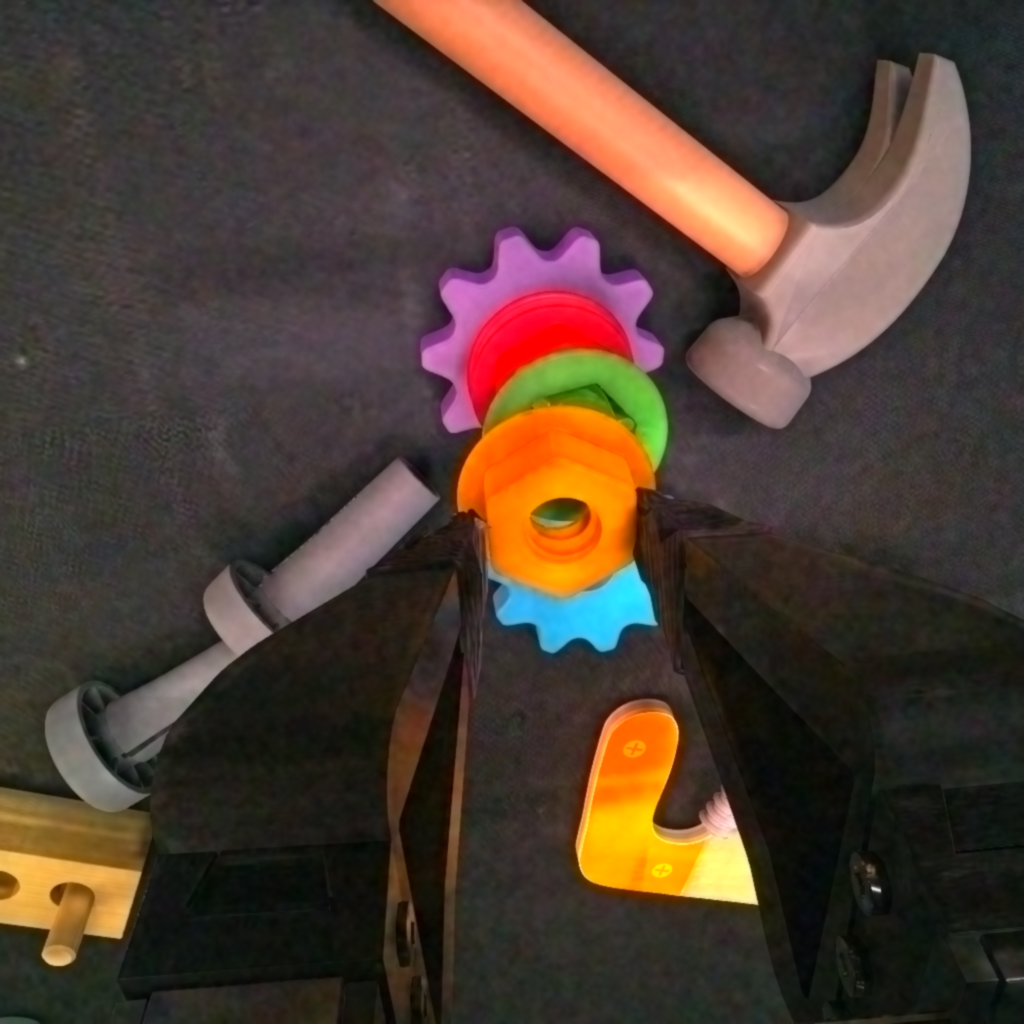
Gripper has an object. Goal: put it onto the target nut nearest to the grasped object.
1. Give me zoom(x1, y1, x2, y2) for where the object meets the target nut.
zoom(370, 220, 820, 670)
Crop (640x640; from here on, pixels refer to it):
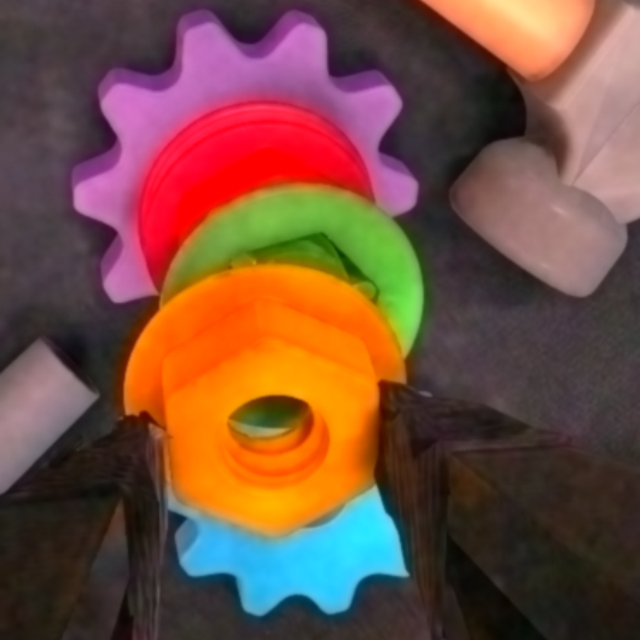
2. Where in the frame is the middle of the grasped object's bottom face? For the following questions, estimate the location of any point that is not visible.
(264, 389)
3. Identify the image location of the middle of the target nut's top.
(293, 315)
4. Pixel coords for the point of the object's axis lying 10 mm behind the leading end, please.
(272, 432)
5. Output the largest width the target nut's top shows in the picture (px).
270 px
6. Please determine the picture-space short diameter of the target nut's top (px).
240 px
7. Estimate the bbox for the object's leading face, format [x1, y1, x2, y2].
[124, 260, 403, 504]
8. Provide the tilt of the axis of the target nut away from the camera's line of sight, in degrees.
28 degrees
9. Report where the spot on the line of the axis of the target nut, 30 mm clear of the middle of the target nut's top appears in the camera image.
(343, 433)
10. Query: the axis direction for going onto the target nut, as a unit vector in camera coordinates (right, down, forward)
[-0.12, -0.49, 0.86]
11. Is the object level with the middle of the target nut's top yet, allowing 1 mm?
No
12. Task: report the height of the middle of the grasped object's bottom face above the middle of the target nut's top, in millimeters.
10.9 mm
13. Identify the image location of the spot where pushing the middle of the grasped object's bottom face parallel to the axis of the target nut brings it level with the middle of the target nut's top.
(251, 349)
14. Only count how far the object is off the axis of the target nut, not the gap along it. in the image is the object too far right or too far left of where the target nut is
too far left
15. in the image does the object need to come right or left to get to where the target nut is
right
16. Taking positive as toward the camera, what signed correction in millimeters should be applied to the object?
+2.5 mm
